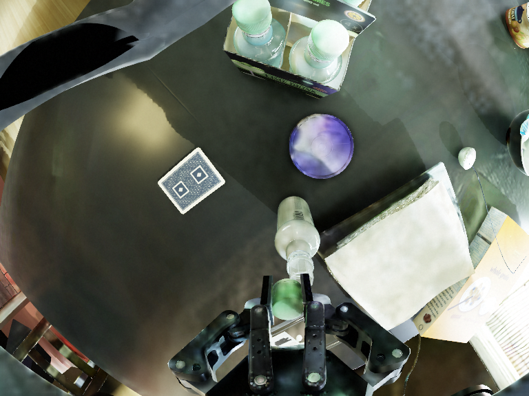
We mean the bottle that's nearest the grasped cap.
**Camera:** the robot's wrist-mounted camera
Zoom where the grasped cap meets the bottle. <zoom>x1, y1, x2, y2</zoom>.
<zoom>250, 230, 350, 330</zoom>
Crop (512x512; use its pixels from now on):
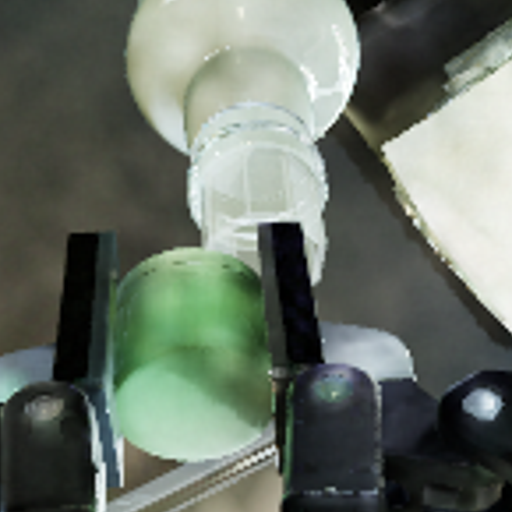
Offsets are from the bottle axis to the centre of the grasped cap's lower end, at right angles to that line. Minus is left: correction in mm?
12.2 mm
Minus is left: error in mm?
-12.2 mm
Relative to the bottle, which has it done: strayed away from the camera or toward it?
away
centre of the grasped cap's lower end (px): (191, 308)
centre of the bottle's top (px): (264, 260)
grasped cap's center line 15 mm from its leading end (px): (192, 371)
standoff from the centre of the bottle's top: 7.3 mm
